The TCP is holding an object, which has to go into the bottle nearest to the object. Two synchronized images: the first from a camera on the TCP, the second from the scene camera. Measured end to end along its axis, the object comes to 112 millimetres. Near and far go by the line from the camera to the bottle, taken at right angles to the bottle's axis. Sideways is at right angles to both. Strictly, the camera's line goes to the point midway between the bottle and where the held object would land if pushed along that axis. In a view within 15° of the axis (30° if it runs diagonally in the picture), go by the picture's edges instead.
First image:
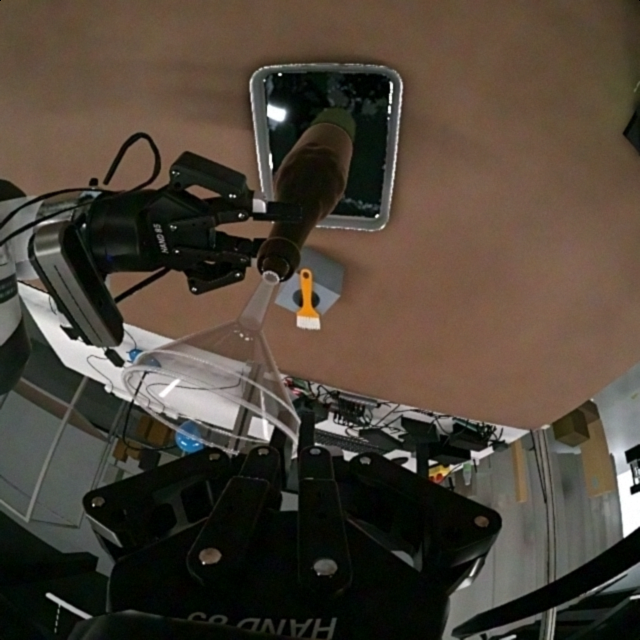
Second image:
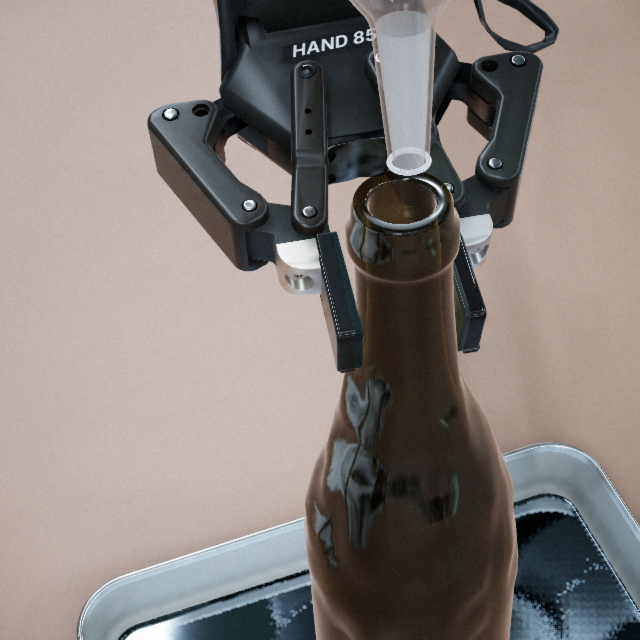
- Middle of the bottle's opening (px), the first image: (274, 268)
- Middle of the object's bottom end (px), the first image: (271, 277)
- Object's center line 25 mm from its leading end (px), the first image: (259, 302)
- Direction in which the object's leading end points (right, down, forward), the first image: [0.21, -0.74, 0.64]
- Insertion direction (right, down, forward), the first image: [0.14, -0.74, 0.65]
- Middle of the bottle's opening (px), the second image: (401, 200)
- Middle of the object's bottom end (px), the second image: (409, 163)
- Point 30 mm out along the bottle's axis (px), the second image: (400, 112)
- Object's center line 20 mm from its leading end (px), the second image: (406, 101)
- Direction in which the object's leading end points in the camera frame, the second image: [0.08, 0.75, 0.66]
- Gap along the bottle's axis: 12.7 mm
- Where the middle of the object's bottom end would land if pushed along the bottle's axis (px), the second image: (409, 199)
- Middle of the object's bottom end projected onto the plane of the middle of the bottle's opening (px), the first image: (275, 266)

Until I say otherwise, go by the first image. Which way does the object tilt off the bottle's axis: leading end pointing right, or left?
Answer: Right

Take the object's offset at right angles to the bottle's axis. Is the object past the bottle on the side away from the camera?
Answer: No

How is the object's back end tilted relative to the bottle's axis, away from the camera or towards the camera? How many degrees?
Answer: 2 deg away

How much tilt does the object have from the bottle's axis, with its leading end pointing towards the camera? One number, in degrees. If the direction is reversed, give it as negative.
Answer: 2

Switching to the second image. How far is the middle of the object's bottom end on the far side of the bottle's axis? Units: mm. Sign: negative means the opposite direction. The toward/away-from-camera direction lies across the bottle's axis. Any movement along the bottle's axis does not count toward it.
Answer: 0.2
